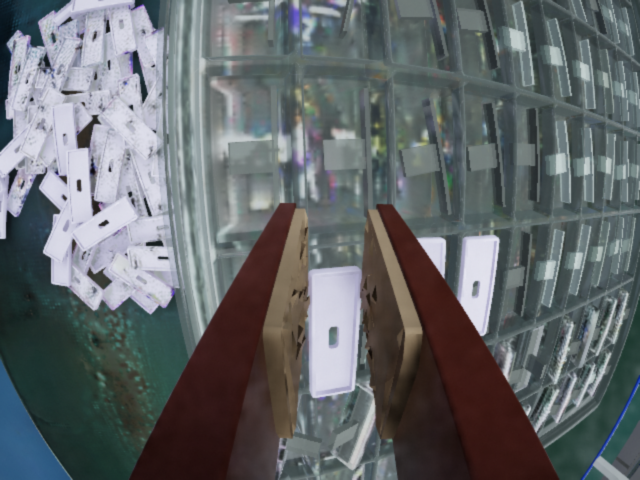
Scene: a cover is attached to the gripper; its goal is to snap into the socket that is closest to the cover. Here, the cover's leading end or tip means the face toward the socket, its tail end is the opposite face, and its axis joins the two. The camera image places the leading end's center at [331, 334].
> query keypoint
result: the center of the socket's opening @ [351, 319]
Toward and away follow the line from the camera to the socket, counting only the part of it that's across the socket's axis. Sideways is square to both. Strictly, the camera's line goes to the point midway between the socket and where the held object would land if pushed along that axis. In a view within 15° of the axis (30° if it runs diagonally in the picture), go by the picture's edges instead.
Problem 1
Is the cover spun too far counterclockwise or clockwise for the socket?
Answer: Clockwise

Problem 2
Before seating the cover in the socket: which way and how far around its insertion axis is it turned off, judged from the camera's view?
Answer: clockwise 2°

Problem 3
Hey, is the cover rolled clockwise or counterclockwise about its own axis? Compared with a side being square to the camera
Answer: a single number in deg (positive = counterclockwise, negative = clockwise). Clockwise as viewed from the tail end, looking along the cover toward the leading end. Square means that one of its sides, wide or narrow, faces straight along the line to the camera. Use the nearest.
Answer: -25

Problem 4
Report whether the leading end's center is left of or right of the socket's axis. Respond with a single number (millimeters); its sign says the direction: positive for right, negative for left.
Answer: -6.3

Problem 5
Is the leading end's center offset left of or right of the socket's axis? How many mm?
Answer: left, 6.3 mm

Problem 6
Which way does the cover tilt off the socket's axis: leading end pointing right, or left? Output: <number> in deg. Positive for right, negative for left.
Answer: 1

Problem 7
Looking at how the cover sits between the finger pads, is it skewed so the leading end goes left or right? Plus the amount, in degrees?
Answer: left, 16°

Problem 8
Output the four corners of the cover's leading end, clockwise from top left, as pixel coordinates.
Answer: [307, 269], [358, 264], [351, 384], [309, 391]

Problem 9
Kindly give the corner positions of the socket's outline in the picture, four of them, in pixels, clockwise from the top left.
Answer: [309, 249], [389, 241], [383, 372], [315, 386]

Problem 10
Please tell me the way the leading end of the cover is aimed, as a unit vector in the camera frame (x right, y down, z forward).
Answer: [-0.25, -0.26, 0.93]

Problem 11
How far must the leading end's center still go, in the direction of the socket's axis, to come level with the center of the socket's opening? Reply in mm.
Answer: 4.8 mm

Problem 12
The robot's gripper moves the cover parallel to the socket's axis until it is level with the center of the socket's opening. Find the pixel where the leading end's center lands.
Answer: [326, 325]
